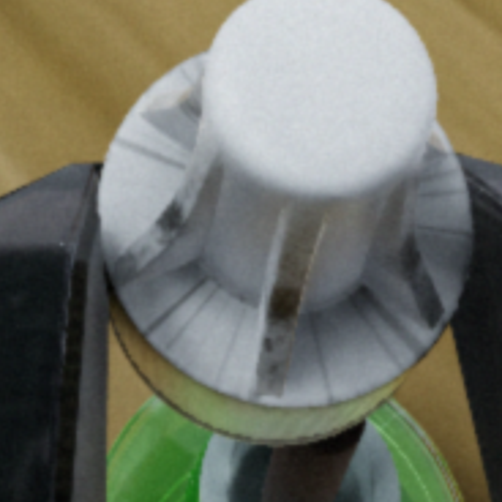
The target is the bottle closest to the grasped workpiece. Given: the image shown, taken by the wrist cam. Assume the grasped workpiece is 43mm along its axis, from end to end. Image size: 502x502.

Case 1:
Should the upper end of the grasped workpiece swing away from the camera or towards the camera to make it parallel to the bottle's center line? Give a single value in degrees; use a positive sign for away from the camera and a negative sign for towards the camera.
9
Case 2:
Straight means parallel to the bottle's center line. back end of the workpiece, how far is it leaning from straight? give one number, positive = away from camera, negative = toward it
-9°
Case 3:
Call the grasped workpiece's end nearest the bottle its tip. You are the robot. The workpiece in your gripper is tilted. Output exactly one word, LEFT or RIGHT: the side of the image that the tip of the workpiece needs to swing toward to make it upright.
RIGHT
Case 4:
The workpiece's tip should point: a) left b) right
b
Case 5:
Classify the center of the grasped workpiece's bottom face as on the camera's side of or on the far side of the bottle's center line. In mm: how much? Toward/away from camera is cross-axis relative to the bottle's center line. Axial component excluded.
far side, 8.0 mm
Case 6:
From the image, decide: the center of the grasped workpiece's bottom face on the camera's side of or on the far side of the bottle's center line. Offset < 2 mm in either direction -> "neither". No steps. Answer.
far side
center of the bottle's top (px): (326, 410)
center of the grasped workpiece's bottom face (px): (267, 265)
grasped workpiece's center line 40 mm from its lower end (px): (317, 93)
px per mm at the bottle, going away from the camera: 11.9
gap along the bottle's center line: 6.8 mm
